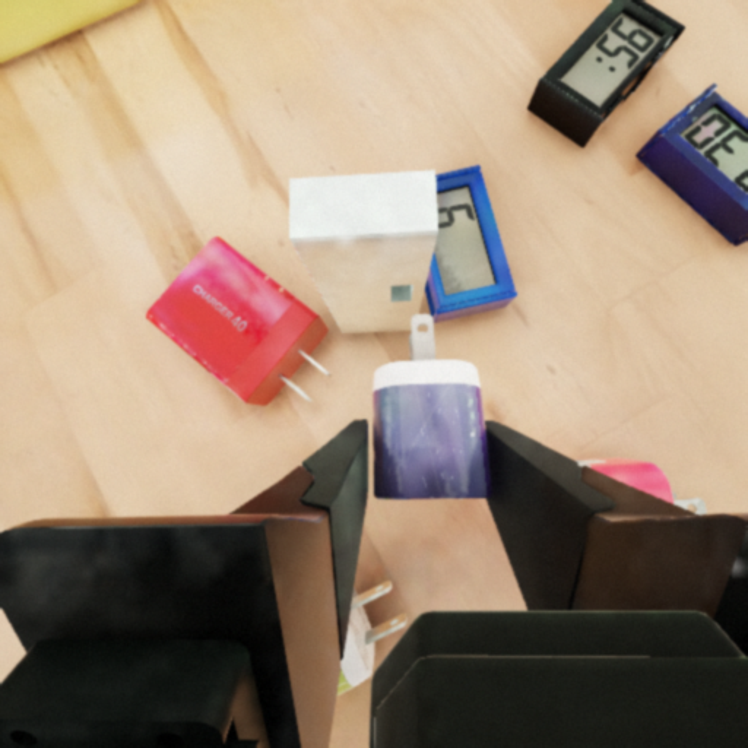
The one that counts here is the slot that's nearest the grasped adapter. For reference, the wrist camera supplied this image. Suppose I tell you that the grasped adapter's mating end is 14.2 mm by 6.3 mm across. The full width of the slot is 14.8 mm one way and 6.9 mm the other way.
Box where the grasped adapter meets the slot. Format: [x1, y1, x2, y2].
[250, 190, 560, 500]
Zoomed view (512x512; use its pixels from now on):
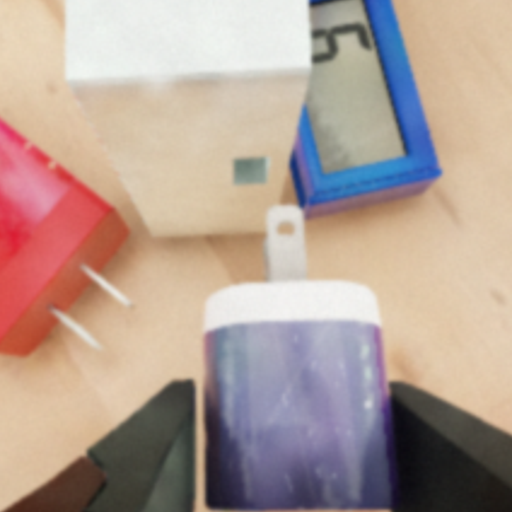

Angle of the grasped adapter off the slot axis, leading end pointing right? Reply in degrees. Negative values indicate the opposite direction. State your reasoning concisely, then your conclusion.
Leading end at (281, 221)
50 mm back along its center line: (297, 502)
If it were straight, that would be at (293, 497)
The difference has a component of 2.2 px right
At about 5.96 px/mm, that's 2.2 / 5.96 = 0.4 mm
Its back end leans asin(0.4 / 50) = 0° that way
Final answer: 0

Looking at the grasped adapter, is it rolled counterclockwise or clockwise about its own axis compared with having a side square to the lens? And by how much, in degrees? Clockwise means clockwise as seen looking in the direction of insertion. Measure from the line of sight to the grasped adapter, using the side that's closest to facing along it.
Clockwise, 6 deg

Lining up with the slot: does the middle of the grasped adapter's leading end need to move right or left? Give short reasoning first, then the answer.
Leading end at (281, 221), slot at (250, 171)
Gap along the axis ≈ 10.9 mm
Pushed straight in, it lands at (278, 166)
Its miss has a component of 28.0 px right
Scale that way ≈ 5.23 px/mm
Offset = 28.0 / 5.23 = 5.4 mm
Final answer: Left

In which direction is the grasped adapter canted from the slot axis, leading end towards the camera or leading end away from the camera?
Away

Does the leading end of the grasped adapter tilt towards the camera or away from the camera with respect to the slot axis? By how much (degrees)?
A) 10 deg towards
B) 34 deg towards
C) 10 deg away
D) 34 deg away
C

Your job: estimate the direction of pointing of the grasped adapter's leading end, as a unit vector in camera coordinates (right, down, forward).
[-0.01, -0.95, 0.30]

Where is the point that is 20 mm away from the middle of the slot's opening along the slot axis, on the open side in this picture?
(254, 273)
